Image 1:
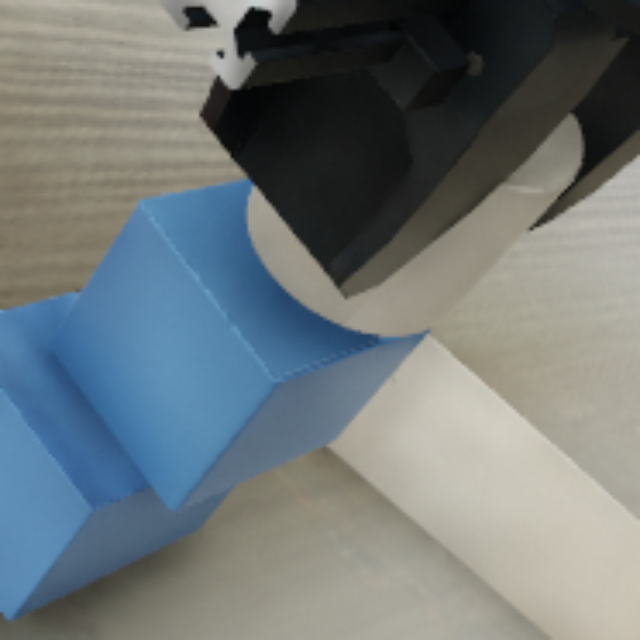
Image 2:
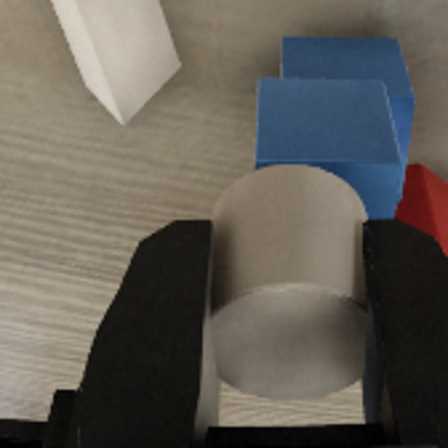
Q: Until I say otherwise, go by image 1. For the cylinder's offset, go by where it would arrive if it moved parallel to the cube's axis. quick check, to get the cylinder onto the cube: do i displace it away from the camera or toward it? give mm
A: toward the camera, 5.4 mm
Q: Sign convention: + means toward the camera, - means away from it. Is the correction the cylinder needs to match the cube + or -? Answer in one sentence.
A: The correction is +.
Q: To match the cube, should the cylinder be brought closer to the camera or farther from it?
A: Closer
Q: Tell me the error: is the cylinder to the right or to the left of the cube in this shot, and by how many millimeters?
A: To the right, 4.4 millimeters
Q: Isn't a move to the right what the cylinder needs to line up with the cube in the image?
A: No
